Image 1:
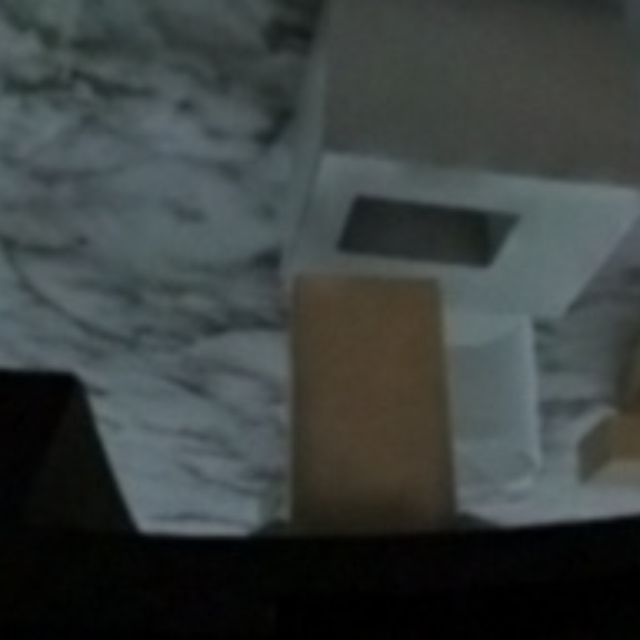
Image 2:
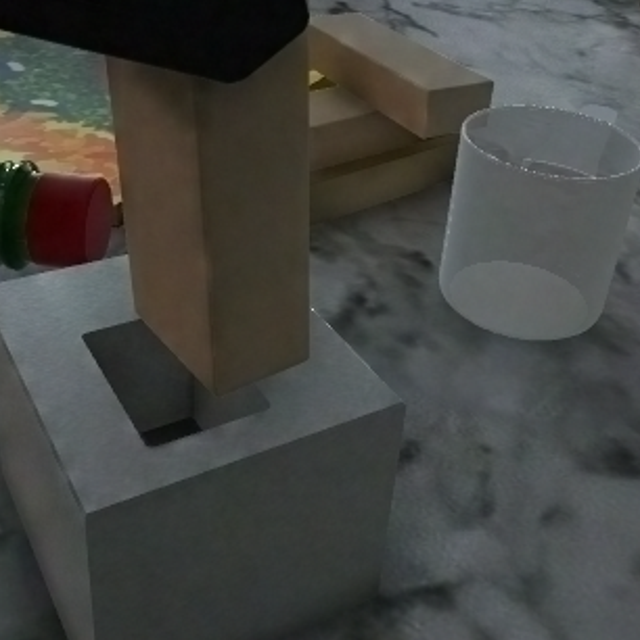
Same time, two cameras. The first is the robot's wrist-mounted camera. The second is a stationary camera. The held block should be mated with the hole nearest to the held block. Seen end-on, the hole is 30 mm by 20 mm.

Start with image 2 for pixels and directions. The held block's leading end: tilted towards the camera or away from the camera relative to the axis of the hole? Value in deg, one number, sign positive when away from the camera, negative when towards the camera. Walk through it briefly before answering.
Leading end at (219, 336)
30 mm back along its center line: (207, 143)
If it were straight, that would be at (222, 145)
The difference has a component of 1.9 px away from the camera
At about 3.26 px/mm, that's 1.9 / 3.26 = 0.6 mm
Its rear end leans asin(0.6 / 30) = 1° that way, so its leading end points towards the camera
=> -1

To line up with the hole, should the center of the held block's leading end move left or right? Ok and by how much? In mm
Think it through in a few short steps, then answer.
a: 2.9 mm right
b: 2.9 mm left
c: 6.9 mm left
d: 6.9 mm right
Leading end at (219, 336), hole at (172, 369)
Gap along the axis ≈ 12.6 mm
Pushed straight in, it lands at (217, 404)
Its miss has a component of 45.2 px right
Scale that way ≈ 6.59 px/mm
Offset = 45.2 / 6.59 = 6.9 mm
=> c

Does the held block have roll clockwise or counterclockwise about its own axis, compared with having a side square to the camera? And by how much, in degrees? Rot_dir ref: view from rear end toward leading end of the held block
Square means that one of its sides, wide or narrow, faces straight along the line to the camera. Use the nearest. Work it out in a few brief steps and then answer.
Across its leading end, its midline runs from (171, 354) to (263, 319)
Square to the camera, that would run from (165, 340) to (271, 332)
So it's rolled about 28° counterclockwise
=> 28° counterclockwise

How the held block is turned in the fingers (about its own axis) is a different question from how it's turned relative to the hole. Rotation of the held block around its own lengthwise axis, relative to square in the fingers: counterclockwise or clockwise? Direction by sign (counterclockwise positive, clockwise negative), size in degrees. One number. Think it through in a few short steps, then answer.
Across its leading end, its midline runs from (171, 354) to (263, 319)
Square in the fingers, that would run from (175, 357) to (259, 316)
So it's rolled about 7° clockwise
=> -7

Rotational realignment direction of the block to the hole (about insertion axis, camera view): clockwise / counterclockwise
clockwise

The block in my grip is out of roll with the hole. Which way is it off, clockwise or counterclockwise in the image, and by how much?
Counterclockwise, by 5°.

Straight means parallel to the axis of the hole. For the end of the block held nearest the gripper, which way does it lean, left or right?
left

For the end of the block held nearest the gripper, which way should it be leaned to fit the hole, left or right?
right

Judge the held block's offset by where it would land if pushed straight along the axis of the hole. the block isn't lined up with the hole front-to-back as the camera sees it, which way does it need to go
back, away from the camera

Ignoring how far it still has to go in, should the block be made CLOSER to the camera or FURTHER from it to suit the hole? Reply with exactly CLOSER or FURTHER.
FURTHER

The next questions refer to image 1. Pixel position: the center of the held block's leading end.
(363, 296)

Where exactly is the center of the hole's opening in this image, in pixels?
(426, 234)

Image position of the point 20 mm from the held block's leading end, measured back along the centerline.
(365, 399)

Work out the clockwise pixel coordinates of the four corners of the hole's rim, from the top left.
(355, 194), (521, 214), (489, 268), (335, 251)

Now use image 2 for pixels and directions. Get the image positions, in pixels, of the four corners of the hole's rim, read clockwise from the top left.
(79, 334), (192, 305), (273, 407), (147, 449)

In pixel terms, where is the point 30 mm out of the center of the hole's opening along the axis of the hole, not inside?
(170, 200)

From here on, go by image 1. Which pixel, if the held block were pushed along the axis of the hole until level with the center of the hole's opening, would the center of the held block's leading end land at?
(365, 234)
